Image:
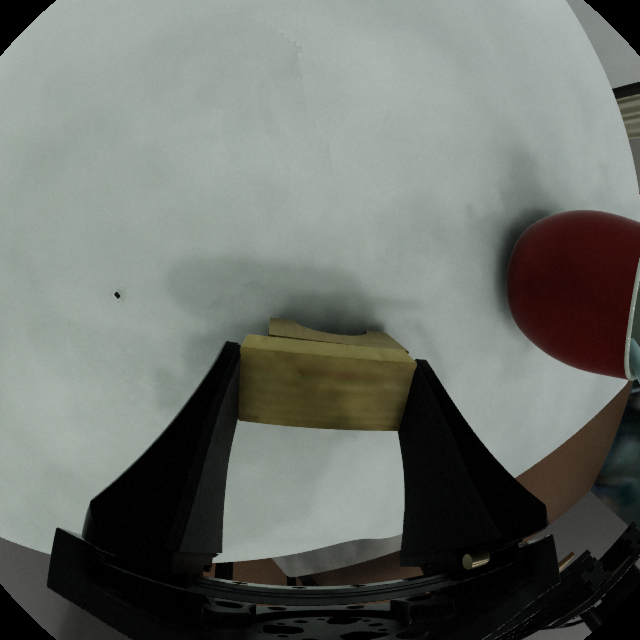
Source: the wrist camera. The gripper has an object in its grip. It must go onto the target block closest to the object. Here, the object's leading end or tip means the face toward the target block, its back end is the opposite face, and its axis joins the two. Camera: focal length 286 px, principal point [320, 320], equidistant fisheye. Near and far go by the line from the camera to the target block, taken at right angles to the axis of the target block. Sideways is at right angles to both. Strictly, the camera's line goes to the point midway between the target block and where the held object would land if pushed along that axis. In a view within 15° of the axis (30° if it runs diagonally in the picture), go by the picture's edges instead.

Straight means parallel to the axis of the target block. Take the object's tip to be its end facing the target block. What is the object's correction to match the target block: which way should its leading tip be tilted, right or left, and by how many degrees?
Left, 3 degrees

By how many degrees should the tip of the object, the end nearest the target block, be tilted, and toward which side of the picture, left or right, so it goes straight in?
3° to the left

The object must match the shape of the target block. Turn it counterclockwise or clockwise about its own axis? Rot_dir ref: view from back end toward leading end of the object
Clockwise

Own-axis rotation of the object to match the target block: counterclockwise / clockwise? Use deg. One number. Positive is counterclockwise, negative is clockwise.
-3

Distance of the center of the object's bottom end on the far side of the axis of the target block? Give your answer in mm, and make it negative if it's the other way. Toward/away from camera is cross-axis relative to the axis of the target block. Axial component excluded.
-4.9

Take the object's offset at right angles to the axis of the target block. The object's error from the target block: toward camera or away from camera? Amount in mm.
Toward camera, 4.9 mm.

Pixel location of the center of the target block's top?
[336, 377]

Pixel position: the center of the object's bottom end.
[323, 377]

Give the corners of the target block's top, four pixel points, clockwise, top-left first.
[267, 333], [410, 350], [392, 410], [259, 401]

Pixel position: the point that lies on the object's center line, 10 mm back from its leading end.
[325, 389]

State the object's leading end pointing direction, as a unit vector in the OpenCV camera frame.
[-0.08, -0.24, 0.97]

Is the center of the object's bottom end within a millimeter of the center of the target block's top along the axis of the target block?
No

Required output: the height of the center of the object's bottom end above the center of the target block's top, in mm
5.3 mm

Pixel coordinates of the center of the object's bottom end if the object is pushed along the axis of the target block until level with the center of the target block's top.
[321, 371]

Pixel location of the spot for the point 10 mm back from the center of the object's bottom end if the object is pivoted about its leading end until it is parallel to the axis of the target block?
[327, 389]

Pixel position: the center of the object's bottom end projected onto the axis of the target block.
[339, 382]

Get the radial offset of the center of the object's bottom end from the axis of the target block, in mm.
7.0 mm
